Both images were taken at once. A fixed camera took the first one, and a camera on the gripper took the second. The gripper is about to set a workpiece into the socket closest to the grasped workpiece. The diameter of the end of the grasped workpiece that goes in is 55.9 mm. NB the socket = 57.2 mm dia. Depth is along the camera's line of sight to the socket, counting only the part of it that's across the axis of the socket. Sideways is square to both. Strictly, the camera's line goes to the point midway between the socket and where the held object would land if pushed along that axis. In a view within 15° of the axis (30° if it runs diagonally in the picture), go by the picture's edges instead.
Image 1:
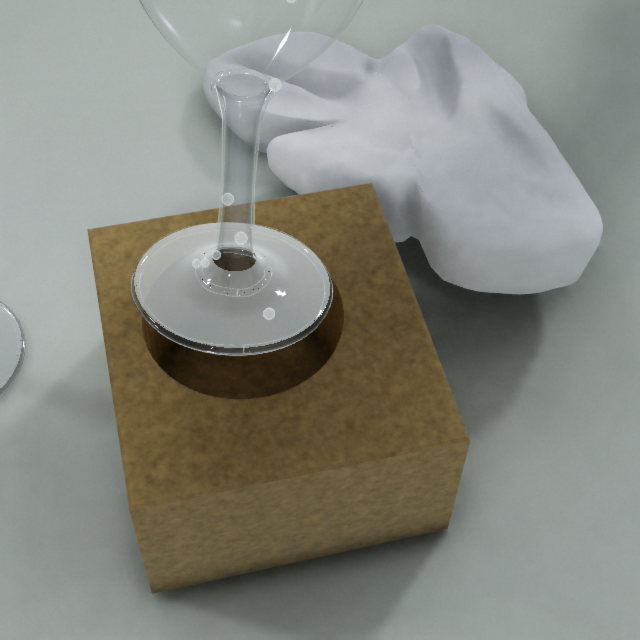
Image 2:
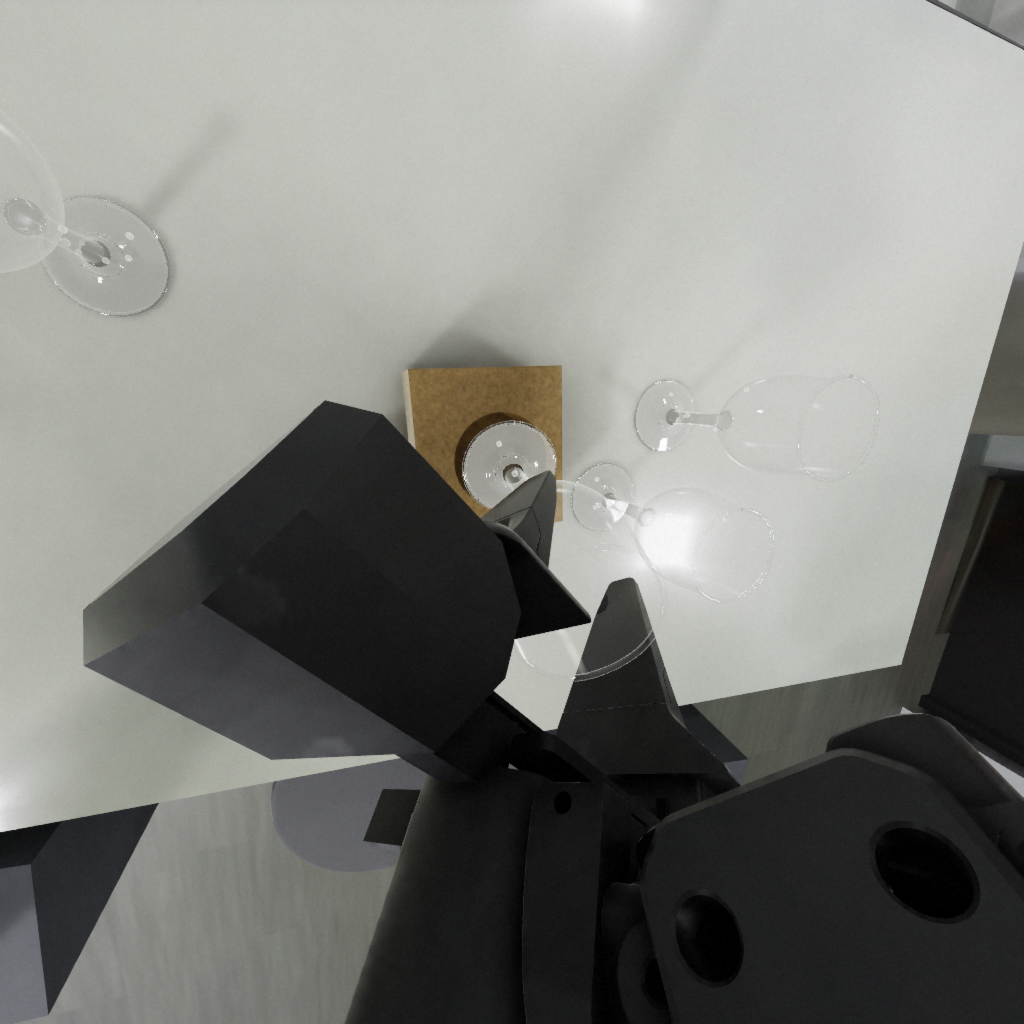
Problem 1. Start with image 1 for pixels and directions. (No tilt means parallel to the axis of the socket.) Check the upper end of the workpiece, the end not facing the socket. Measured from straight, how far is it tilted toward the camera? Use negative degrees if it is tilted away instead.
-10.8°
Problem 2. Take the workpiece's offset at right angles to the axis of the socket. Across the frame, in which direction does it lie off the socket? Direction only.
left
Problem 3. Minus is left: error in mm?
-2.5 mm
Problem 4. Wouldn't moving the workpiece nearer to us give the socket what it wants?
Yes
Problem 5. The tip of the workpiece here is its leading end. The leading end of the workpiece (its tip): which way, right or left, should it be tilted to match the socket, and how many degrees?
Right, 5.9°
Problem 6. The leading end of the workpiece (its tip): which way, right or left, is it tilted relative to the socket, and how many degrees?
Left, 5.9°
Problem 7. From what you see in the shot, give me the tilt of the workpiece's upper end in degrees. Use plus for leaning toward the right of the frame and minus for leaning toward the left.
5.9°
